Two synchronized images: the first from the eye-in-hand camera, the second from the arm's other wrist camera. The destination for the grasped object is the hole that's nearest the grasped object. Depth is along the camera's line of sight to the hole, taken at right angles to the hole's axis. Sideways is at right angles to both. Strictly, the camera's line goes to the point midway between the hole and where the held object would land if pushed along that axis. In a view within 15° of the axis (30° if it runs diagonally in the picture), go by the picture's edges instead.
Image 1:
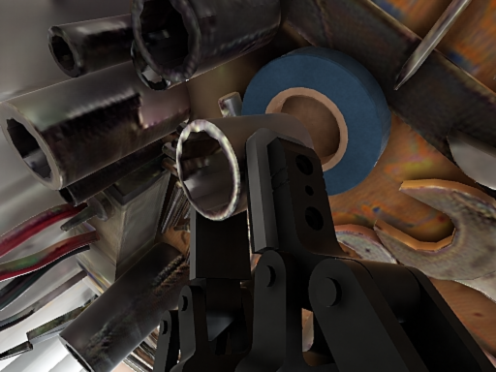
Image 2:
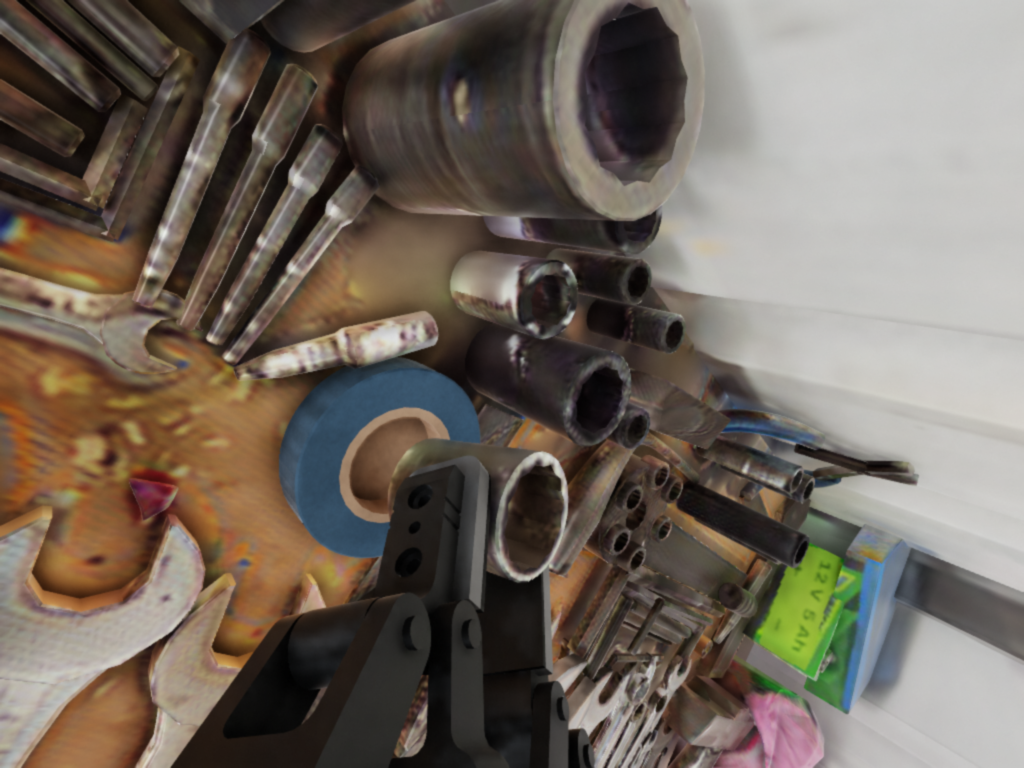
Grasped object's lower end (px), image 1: x=281, y=152
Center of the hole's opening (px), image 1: x=302, y=133
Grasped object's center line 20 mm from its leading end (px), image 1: x=247, y=160
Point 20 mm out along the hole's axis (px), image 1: x=281, y=151
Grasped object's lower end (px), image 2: x=428, y=489
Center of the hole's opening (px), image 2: x=399, y=466
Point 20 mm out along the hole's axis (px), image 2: x=430, y=491
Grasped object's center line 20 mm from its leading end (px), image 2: x=477, y=502
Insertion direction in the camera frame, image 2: [-0.63, -0.28, 0.72]
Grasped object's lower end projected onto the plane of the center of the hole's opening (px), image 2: x=398, y=465
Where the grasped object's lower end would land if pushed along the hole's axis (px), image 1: x=302, y=134

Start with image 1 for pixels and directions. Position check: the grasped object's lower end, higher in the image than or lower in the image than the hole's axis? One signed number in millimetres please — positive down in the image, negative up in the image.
0.2

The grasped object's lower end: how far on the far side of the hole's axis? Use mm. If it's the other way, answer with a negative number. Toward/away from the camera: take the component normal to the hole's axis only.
0.6

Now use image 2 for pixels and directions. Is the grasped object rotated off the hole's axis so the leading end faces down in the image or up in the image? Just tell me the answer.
Down
